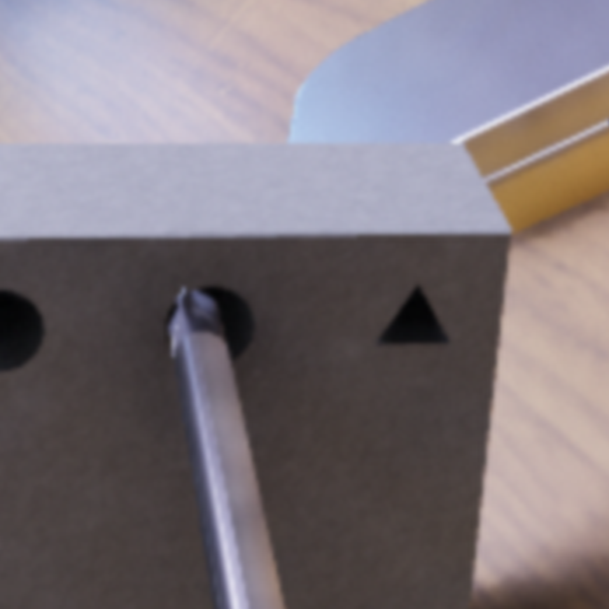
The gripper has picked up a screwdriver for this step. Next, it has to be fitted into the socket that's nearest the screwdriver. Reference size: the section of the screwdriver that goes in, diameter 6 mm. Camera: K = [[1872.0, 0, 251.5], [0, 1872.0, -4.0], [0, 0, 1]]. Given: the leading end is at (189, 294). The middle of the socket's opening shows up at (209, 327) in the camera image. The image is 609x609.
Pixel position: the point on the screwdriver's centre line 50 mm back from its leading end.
(237, 557)

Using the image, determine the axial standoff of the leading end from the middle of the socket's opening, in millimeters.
5.0 mm

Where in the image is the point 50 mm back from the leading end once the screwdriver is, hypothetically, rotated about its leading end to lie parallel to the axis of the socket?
(242, 560)

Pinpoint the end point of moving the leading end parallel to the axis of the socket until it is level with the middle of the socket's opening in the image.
(185, 274)

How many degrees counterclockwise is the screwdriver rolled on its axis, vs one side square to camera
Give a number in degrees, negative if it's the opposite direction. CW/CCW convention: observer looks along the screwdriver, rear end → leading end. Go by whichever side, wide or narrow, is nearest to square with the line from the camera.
-23

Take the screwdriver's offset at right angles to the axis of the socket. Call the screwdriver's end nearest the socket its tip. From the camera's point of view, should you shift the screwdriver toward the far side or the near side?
The far side

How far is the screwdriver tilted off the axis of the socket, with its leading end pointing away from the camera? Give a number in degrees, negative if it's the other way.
1

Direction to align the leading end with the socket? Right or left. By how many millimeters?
right, 1.5 mm

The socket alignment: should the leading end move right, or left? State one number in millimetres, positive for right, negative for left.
1.5
